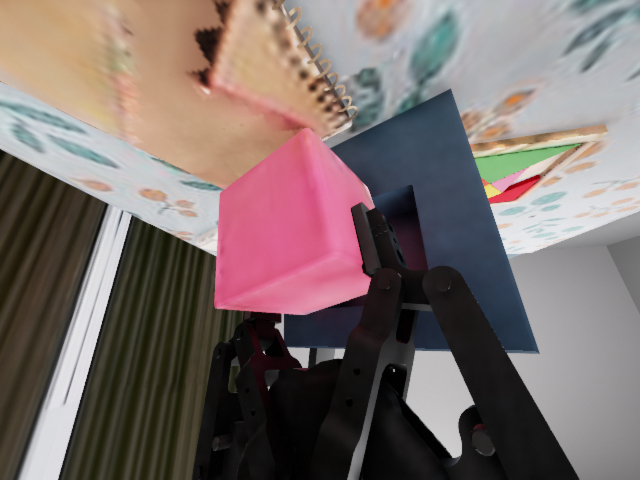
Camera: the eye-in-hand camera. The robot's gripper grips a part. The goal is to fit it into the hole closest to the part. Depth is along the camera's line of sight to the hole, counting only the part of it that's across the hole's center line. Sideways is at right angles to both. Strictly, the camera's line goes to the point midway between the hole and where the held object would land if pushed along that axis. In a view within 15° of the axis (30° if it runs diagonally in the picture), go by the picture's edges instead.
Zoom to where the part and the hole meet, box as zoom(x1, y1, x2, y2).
zoom(220, 90, 530, 400)
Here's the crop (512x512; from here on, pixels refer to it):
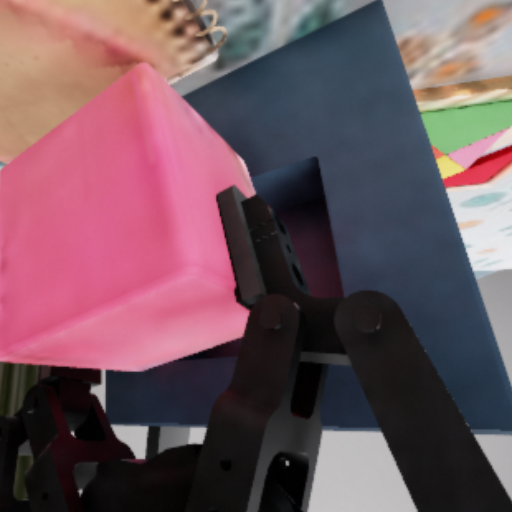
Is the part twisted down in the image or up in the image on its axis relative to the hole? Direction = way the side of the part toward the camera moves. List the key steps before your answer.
Across its leading end, its midline runs from (128, 295) to (270, 229)
Matched to the hole, that would run from (127, 280) to (274, 247)
So it's rolled about 12° up in the image
So: up
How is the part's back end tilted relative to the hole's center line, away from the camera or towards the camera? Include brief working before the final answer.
If it were straight, the part would be seen about 33° from end-on
It's seen about 35° from end-on
Its back end leans 35 - 33 = 2° away from the camera, so its leading end points towards the camera
So: away
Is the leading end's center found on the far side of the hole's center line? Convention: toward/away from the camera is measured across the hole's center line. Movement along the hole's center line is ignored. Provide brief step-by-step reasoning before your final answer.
Leading end at (192, 265), hole at (238, 263)
Gap along the axis ≈ 2.3 mm
Pushed straight in, it lands at (195, 267)
Its miss has a component of 35.8 px away from the camera
Scale that way ≈ 2.09 px/mm
Offset = 35.8 / 2.09 = 17.1 mm
So: yes
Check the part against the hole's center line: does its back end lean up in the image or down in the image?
up
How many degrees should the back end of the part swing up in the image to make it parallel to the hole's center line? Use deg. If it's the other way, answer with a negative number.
-2
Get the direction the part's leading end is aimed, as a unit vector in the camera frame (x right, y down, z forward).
[0.56, 0.31, 0.77]
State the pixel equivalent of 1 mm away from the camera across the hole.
2.2
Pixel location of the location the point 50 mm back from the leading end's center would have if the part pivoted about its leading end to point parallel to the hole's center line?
(116, 230)
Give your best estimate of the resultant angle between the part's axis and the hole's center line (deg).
2°
